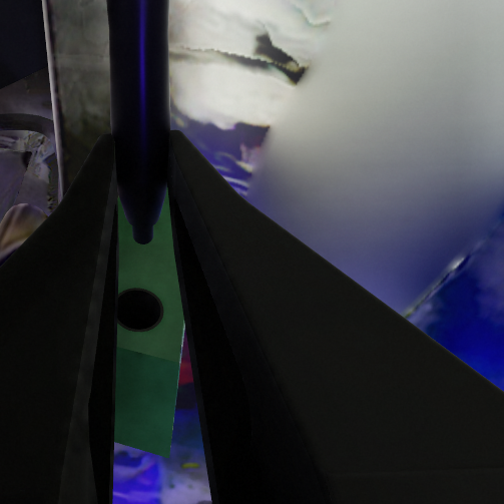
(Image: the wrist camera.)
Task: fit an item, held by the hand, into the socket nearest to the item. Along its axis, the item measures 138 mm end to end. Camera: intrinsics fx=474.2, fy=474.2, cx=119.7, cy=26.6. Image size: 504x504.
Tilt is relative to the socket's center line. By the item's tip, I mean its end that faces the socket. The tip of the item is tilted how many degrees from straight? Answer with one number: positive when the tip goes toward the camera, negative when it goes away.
-16°
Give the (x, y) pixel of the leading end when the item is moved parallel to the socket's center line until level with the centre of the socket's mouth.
[138, 309]
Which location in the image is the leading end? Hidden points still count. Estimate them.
[143, 234]
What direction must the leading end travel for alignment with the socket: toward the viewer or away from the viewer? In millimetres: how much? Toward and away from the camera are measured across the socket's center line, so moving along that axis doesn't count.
away, 0.2 mm
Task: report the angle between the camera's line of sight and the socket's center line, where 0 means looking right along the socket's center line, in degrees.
40°
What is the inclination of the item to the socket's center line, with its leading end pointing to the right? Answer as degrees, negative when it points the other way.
3
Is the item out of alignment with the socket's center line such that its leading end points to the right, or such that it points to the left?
right
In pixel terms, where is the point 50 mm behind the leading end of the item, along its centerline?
[140, 98]
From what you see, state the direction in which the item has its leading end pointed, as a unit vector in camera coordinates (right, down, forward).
[0.04, 0.82, 0.58]
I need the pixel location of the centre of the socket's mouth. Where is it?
[137, 308]
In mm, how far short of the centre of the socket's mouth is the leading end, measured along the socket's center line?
27.0 mm
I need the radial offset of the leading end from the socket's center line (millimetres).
0.3 mm
